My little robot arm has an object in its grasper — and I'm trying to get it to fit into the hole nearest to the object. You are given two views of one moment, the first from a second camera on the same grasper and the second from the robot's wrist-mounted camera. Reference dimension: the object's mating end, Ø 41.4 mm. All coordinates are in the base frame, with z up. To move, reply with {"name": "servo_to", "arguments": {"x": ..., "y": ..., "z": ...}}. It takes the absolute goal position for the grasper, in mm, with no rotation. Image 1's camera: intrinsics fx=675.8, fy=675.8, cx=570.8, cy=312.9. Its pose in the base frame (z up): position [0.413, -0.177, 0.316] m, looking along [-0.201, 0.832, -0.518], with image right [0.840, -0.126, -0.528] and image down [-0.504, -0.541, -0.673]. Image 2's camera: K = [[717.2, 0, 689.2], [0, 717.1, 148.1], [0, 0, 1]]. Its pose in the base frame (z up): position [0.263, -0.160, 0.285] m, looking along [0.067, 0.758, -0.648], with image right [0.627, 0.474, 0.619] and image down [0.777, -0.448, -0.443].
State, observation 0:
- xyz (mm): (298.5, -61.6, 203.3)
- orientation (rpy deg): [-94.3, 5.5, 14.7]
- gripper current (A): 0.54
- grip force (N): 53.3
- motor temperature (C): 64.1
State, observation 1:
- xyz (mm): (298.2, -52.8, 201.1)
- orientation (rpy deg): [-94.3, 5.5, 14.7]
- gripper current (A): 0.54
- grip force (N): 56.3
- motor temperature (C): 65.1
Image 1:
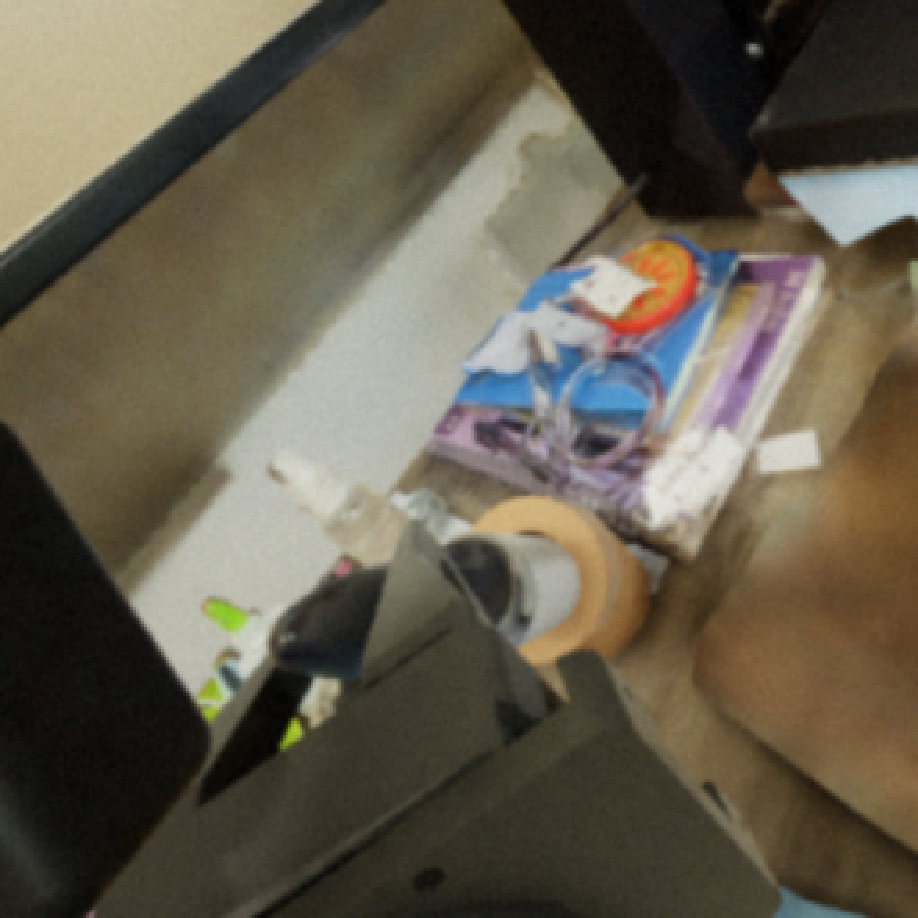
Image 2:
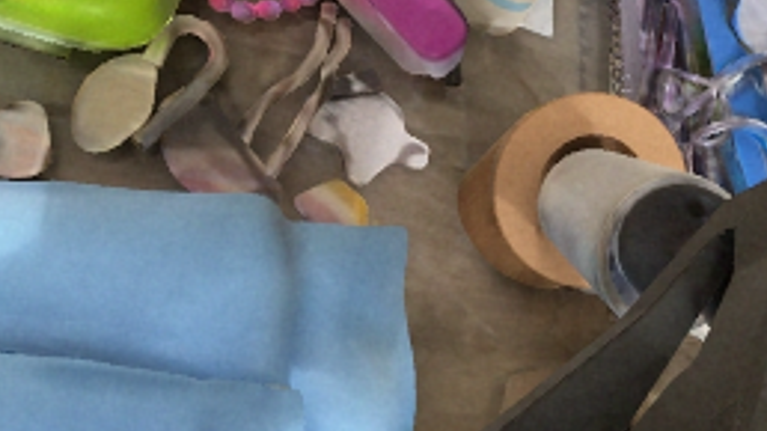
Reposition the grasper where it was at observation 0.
{"name": "servo_to", "arguments": {"x": 298.5, "y": -61.6, "z": 203.3}}
